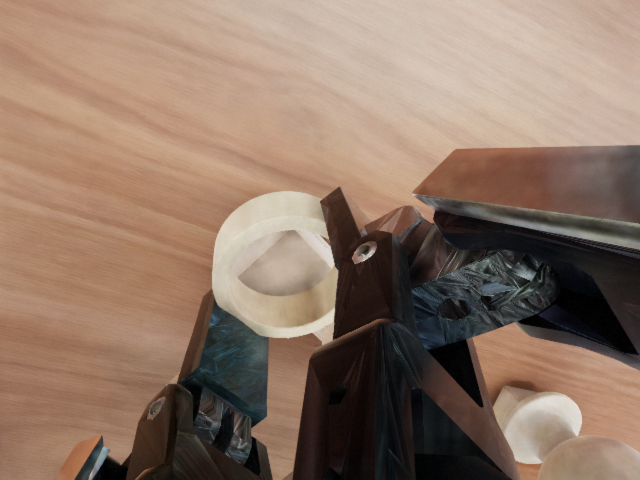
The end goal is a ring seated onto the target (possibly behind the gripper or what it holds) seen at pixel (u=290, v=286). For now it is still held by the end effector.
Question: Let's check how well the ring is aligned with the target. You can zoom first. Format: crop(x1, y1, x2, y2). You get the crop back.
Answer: crop(80, 70, 400, 390)
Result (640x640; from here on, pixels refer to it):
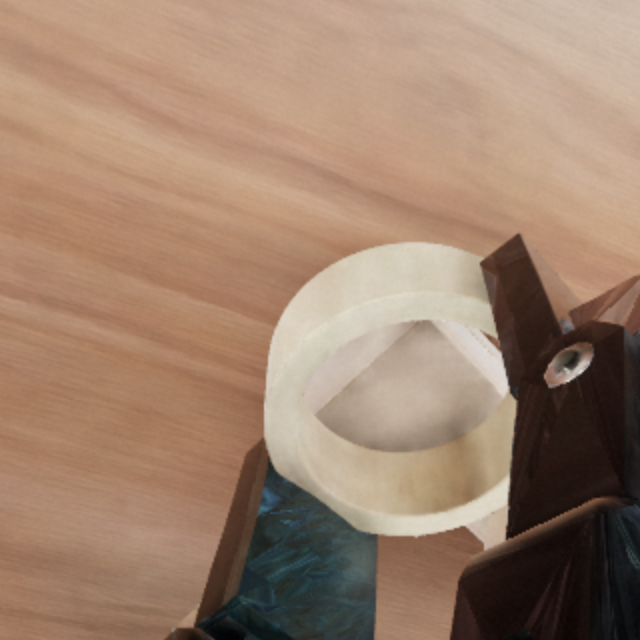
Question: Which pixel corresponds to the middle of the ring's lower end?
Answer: (408, 364)
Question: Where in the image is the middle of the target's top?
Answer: (420, 432)
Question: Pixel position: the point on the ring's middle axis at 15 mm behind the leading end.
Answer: (420, 425)
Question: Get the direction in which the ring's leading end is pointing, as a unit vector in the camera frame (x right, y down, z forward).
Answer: [-0.17, -0.52, 0.84]
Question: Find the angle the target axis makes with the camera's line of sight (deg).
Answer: 24°
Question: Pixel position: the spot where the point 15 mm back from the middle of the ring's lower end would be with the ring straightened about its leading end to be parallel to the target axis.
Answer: (415, 401)
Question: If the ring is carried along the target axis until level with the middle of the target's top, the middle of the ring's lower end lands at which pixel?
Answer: (406, 348)
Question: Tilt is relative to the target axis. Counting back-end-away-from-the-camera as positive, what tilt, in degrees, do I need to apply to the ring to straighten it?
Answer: -14 degrees
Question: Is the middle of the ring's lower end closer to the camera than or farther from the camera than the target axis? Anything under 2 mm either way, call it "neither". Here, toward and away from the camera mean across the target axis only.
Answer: closer
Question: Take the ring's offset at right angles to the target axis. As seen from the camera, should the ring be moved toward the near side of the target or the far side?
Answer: far
